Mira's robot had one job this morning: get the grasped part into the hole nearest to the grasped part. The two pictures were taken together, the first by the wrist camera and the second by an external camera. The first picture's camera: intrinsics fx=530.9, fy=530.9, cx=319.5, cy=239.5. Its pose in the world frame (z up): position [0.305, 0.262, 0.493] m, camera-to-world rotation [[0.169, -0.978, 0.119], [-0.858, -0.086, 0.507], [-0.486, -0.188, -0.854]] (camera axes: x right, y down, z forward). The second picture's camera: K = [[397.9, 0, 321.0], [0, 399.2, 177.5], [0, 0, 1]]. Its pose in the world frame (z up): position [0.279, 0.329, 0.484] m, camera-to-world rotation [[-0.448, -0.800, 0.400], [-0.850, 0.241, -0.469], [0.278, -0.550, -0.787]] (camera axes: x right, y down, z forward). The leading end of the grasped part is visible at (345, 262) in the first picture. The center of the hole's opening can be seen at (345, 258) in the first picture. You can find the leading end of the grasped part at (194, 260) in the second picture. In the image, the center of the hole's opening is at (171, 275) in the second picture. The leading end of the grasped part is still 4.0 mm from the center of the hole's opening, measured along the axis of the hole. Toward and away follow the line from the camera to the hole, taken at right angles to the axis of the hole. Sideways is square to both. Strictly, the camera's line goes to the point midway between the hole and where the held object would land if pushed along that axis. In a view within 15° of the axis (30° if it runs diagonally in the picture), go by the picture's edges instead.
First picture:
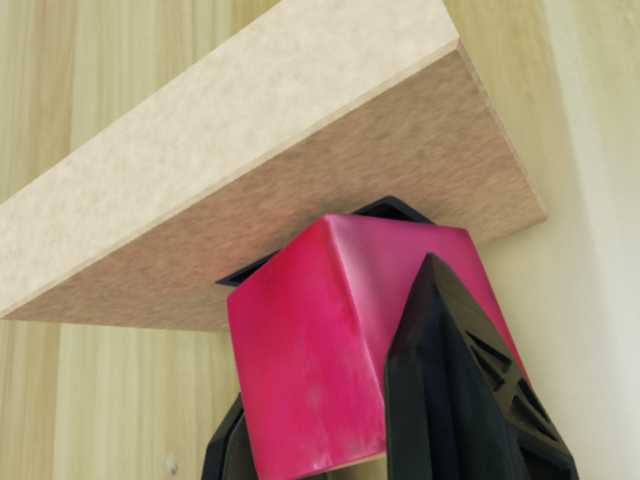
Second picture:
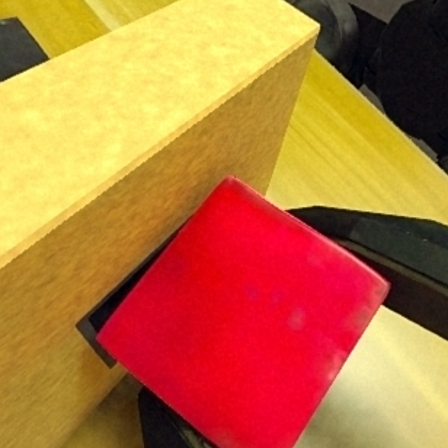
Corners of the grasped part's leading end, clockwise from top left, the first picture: (222, 297), (327, 207), (469, 227), (356, 298)
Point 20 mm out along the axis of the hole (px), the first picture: (372, 339)
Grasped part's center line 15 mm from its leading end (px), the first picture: (364, 327)
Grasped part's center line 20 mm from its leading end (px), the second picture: (261, 311)
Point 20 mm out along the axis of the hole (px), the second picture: (233, 324)
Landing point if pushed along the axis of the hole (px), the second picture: (181, 250)
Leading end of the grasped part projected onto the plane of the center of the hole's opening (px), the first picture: (339, 246)
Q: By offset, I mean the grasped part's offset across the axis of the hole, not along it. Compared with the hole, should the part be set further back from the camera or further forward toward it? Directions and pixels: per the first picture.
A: Further back
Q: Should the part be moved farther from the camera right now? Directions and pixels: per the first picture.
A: Yes
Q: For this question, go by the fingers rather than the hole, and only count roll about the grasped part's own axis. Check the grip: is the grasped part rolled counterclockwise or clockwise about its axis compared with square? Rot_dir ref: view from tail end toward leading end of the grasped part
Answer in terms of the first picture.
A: Counterclockwise
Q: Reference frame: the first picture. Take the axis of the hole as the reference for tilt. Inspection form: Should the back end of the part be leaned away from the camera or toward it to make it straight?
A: The back end should be leaned 3° away from the camera.
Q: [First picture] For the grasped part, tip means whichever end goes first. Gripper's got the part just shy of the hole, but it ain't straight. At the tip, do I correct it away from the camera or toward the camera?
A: Toward
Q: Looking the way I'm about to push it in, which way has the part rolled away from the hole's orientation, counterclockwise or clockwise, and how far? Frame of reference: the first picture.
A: Counterclockwise, 22°.
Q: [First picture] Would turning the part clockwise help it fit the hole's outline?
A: Yes.
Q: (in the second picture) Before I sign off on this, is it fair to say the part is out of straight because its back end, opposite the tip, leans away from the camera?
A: No
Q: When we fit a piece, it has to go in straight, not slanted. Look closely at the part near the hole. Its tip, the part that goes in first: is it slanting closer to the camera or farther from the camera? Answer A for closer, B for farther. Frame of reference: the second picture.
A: B
